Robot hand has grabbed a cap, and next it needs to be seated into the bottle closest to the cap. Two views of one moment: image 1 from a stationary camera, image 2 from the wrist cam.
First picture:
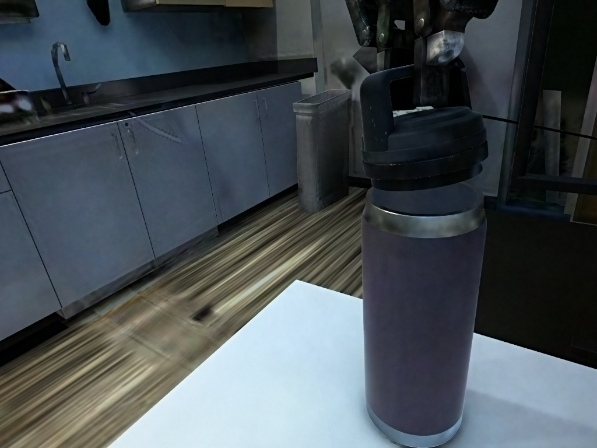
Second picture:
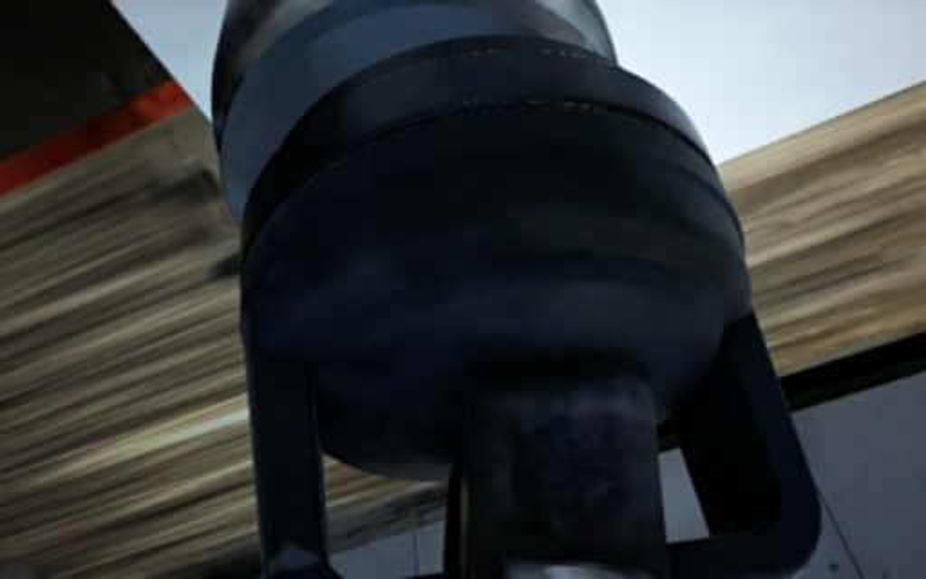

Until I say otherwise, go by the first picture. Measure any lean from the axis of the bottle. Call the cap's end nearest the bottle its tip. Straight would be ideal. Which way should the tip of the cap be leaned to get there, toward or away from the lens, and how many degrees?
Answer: Away from the lens, 5.0°
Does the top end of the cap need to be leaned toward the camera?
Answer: Yes
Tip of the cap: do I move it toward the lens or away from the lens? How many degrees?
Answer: Away from the lens, 5.0°
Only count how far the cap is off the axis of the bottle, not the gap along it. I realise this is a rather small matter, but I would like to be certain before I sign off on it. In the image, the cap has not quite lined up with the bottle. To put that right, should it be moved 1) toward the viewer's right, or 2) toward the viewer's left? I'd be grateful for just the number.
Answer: 2
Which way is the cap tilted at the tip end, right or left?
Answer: Right
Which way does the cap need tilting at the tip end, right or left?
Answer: Left
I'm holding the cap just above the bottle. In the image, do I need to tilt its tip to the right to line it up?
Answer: No
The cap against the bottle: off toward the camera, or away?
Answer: toward the camera
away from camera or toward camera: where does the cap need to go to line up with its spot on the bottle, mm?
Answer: away from camera, 8.8 mm
